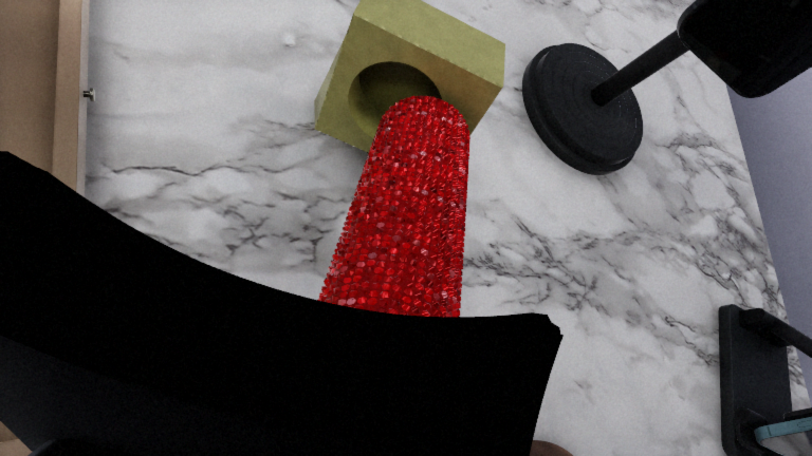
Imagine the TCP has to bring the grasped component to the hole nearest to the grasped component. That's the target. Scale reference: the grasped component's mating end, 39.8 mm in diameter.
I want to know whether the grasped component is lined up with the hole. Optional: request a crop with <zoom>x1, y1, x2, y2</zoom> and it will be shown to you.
<zoom>230, 0, 650, 420</zoom>
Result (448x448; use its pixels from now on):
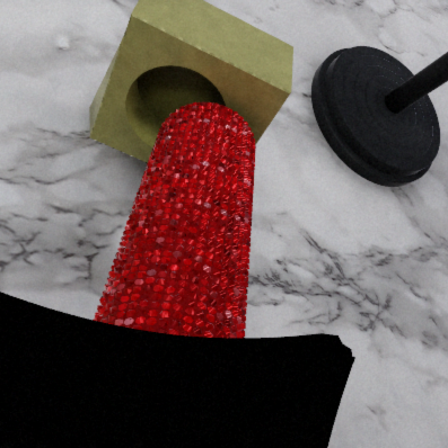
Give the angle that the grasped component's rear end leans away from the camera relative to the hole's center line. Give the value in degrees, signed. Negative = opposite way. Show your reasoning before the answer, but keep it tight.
Leading end at (206, 143)
50 mm back along its center line: (191, 223)
If it were straight, that would be at (186, 231)
The difference has a component of 8.7 px towards the camera
At about 2.07 px/mm, that's 8.7 / 2.07 = 4.2 mm
Its rear end leans asin(4.2 / 50) = 5° that way, so its leading end points away from the camera
Answer: -5
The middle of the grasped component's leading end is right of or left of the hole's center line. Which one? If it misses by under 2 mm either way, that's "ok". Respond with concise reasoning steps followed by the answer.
Leading end at (206, 143), hole at (175, 113)
Gap along the axis ≈ 3.8 mm
Pushed straight in, it lands at (208, 137)
Its miss has a component of 37.6 px right
Scale that way ≈ 2.49 px/mm
Offset = 37.6 / 2.49 = 15.1 mm
Answer: right
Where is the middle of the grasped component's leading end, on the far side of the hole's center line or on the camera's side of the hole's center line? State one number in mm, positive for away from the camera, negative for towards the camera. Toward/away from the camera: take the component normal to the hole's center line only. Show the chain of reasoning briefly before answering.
Leading end at (206, 143), hole at (175, 113)
Gap along the axis ≈ 3.8 mm
Pushed straight in, it lands at (208, 137)
Its miss has a component of 14.2 px away from the camera
Scale that way ≈ 2.08 px/mm
Offset = 14.2 / 2.08 = 6.8 mm
Answer: 6.8
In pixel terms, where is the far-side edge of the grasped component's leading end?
(195, 180)
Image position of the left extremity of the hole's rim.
(125, 99)
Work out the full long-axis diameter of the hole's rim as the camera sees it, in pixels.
103 px
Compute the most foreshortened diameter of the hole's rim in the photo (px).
87 px
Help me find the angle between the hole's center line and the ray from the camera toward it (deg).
34 deg
